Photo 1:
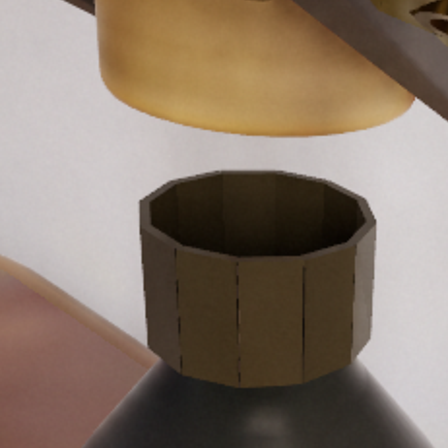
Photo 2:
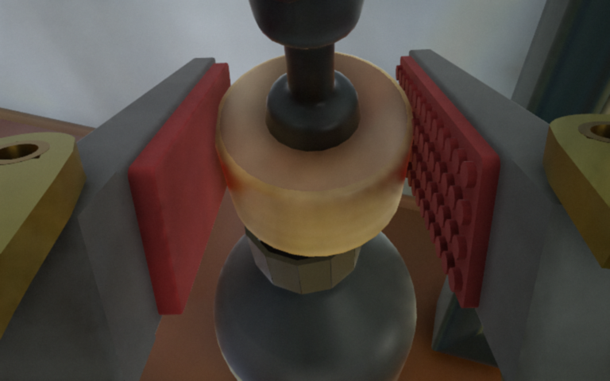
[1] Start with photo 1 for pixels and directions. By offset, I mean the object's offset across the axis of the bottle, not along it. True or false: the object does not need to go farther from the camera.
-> False
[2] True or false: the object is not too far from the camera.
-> True
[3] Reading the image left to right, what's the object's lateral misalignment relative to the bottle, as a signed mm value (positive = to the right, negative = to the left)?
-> +0.7 mm
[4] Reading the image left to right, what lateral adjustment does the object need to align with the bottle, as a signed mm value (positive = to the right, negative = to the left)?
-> -0.7 mm
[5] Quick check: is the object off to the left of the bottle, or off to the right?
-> It's off to the right.
